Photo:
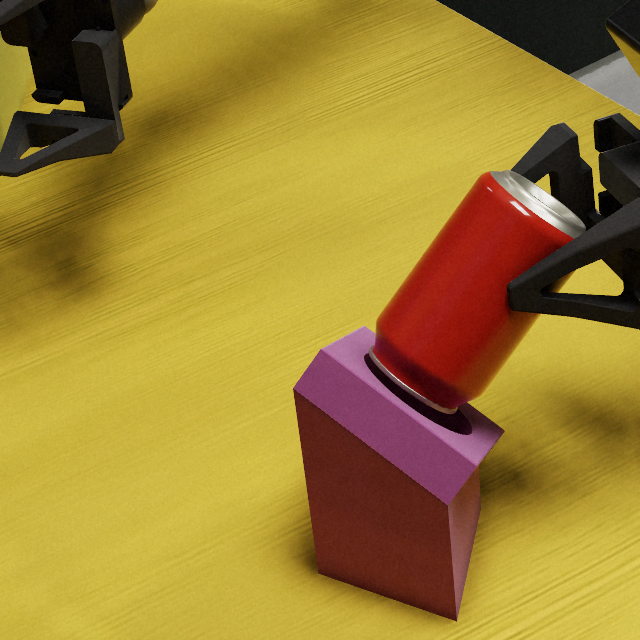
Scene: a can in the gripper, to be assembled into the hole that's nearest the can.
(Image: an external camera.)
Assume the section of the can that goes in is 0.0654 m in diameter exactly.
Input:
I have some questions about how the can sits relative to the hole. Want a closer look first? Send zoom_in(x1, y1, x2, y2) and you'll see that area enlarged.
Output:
zoom_in(290, 100, 640, 450)
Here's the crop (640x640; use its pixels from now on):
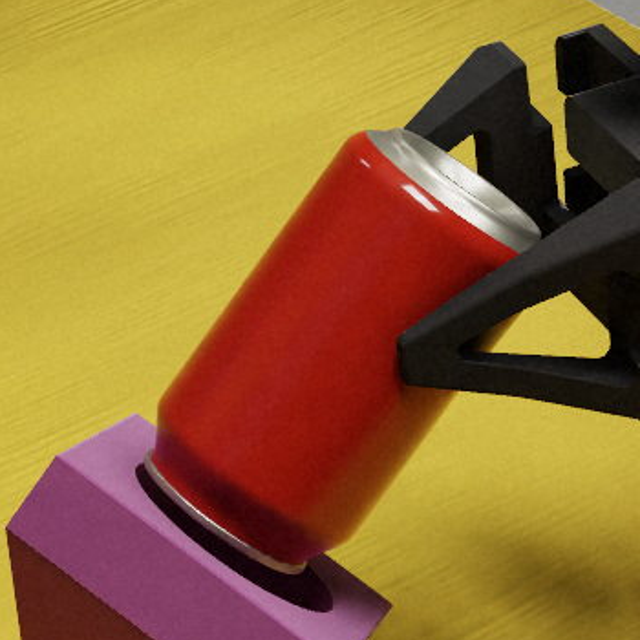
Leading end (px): [221, 516]
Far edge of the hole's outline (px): [250, 515]
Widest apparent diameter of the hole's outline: 241 px
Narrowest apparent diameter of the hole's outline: 55 px
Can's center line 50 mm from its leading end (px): [327, 371]
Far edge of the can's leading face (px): [234, 499]
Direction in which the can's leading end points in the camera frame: [-0.56, 0.80, 0.22]
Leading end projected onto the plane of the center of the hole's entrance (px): [216, 522]

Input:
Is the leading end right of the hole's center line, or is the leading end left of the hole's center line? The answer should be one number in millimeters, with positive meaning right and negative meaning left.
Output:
-6

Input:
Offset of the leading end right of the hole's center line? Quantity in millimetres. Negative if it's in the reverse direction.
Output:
-6
